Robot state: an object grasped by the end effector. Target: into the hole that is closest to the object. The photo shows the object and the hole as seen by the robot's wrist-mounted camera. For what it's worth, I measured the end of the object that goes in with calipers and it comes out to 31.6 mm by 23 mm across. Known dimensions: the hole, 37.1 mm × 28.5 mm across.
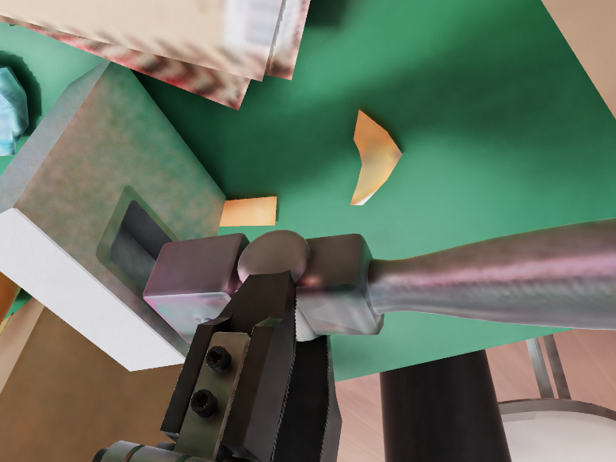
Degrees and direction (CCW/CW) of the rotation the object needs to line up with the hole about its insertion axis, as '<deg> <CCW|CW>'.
2 CW

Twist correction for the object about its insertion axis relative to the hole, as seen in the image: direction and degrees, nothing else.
clockwise 2°

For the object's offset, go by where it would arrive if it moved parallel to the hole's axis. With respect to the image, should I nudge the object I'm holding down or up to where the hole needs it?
up

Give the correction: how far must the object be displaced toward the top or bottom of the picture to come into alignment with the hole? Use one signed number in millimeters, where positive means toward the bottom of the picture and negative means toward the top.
-14 mm

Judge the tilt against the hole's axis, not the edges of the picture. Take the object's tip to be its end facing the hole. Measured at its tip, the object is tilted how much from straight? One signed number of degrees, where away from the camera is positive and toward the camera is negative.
+2°

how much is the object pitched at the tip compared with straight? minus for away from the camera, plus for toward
-2°

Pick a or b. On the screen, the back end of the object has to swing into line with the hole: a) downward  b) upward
b

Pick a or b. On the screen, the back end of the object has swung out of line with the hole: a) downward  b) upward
a

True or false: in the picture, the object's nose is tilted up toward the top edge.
True
